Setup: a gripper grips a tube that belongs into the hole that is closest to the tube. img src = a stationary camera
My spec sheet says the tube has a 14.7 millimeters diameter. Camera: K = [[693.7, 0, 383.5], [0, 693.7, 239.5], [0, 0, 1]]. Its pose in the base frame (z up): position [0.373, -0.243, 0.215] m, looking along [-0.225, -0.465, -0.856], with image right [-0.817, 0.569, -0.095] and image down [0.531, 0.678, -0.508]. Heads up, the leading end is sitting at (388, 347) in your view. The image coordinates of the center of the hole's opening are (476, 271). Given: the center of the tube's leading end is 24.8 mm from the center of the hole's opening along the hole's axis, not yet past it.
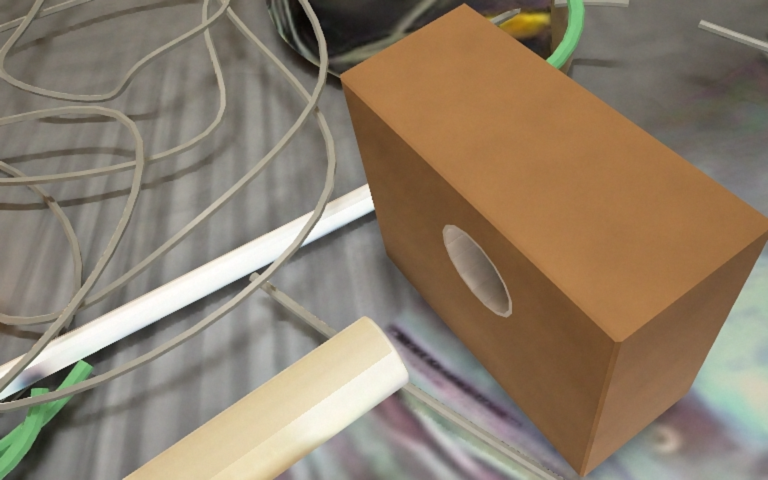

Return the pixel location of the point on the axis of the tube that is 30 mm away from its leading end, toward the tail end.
(250, 443)

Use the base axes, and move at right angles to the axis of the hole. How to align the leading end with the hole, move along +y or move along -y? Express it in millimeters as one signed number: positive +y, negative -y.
-4.5

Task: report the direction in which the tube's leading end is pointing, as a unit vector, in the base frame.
[-1.00, 0.00, 0.00]

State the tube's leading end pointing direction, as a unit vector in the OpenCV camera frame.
[0.82, -0.53, 0.23]

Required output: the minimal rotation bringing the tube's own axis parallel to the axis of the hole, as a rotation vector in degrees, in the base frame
[0, 0, 0]

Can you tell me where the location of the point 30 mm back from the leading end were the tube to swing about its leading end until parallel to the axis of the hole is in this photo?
(250, 443)

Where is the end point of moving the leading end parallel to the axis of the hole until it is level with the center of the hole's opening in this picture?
(491, 276)

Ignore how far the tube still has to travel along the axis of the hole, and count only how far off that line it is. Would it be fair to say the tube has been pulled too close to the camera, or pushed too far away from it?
pulled

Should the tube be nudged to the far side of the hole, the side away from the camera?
Yes

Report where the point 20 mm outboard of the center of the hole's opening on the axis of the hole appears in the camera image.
(396, 325)

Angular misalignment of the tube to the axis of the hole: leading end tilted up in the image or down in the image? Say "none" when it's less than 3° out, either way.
none

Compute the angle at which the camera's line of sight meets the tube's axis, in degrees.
81°

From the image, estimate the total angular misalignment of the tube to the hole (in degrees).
0°
